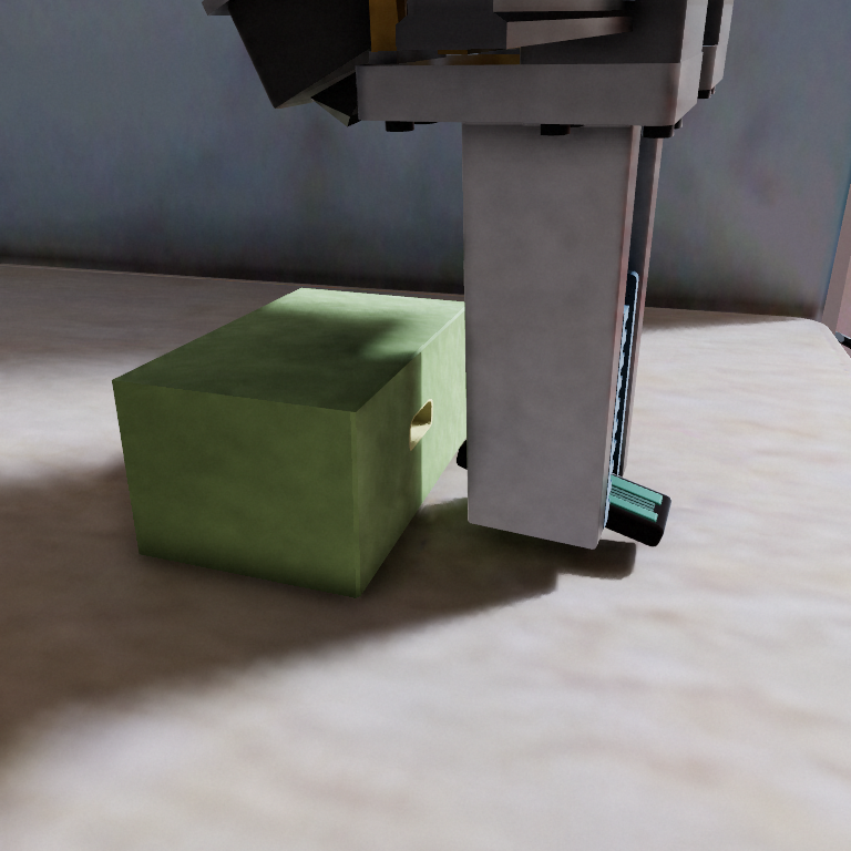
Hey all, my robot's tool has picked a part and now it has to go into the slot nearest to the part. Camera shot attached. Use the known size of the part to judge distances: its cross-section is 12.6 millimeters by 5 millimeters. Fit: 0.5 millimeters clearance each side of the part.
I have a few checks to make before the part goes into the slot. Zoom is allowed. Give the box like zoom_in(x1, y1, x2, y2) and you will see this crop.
zoom_in(310, 340, 750, 780)
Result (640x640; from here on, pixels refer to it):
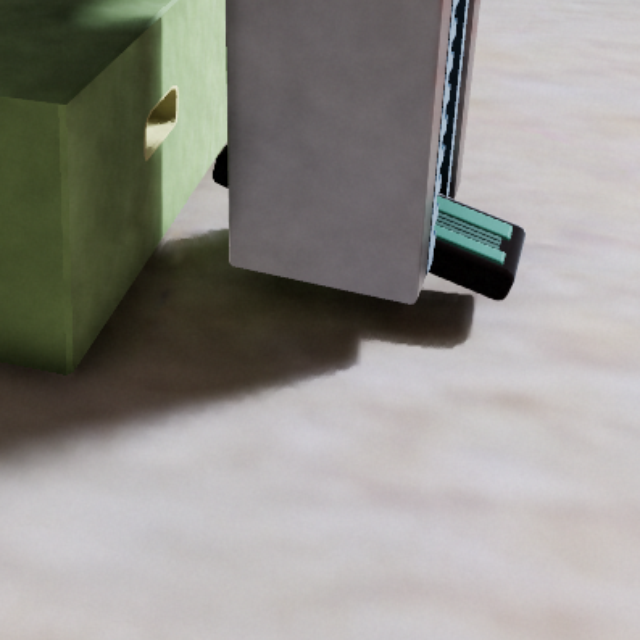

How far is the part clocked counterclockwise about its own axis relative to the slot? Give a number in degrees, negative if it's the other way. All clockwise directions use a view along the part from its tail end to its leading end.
6

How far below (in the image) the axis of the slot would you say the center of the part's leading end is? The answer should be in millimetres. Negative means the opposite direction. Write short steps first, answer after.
Leading end at [227, 147], slot at [161, 120]
Gap along the axis ≈ 9.4 mm
Pushed straight in, it lands at [161, 138]
Its miss has a component of 18.0 px down in the image
Scale that way ≈ 7.33 px/mm
Offset = 18.0 / 7.33 = 2.5 mm
Answer: 2.5

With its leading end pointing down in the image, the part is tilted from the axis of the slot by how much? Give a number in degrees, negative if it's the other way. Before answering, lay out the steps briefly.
Leading end at [227, 147]
30 mm back along its center line: [441, 234]
If it were straight, that would be at [456, 178]
The difference has a component of 58.1 px down in the image
At about 7.83 px/mm, that's 58.1 / 7.83 = 7.4 mm
Its tail end leans asin(7.4 / 30) = 14° that way, so its leading end points up in the image
Answer: -14

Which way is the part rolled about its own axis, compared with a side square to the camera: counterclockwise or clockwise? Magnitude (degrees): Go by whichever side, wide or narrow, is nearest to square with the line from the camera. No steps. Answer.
Counterclockwise, 34°

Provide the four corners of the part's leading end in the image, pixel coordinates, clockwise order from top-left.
[247, 112], [239, 139], [207, 183], [214, 155]

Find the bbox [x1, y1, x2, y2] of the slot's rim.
[146, 88, 176, 156]

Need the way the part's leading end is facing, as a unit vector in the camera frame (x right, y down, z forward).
[-0.90, -0.37, 0.23]

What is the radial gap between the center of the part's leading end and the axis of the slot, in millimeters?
2.6 mm
